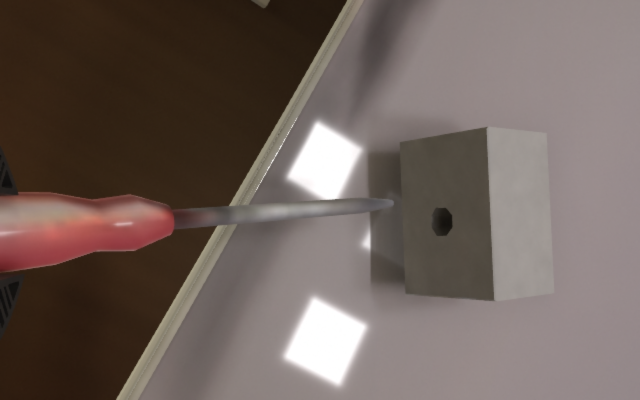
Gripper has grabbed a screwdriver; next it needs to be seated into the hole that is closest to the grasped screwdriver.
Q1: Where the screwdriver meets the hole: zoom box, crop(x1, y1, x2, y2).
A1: crop(330, 130, 480, 280)
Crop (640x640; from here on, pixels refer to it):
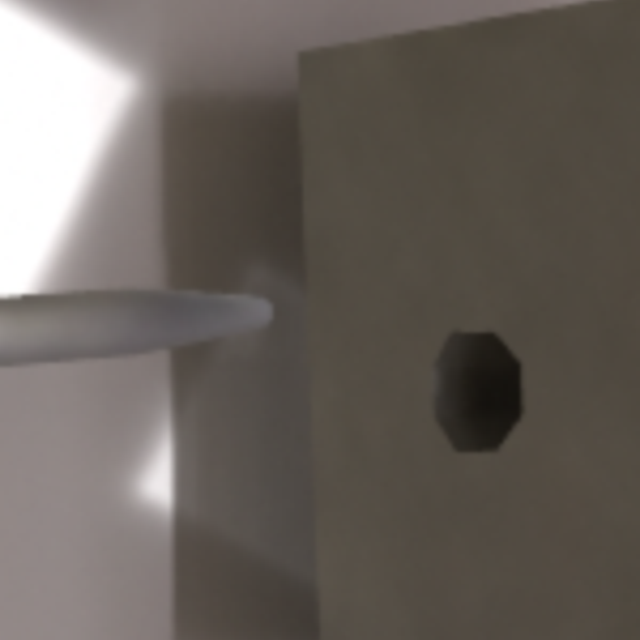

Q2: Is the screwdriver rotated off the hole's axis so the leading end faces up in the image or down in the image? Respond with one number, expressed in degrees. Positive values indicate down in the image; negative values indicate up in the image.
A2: -3

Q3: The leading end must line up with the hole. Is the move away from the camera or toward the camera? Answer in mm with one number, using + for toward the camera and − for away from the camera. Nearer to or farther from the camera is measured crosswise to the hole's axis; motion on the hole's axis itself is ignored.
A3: 2.9

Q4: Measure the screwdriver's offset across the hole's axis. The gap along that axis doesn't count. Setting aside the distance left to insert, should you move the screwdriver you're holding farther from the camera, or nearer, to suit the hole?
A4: Nearer
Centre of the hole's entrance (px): [474, 390]
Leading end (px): [264, 311]
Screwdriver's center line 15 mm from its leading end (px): [144, 321]
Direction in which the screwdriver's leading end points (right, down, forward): [0.77, -0.05, 0.63]

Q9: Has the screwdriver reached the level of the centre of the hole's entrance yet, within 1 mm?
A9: No
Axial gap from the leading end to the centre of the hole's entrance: 25.0 mm
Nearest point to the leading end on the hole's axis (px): [288, 395]
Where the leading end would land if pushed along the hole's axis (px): [450, 311]
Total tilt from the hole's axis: 3 degrees
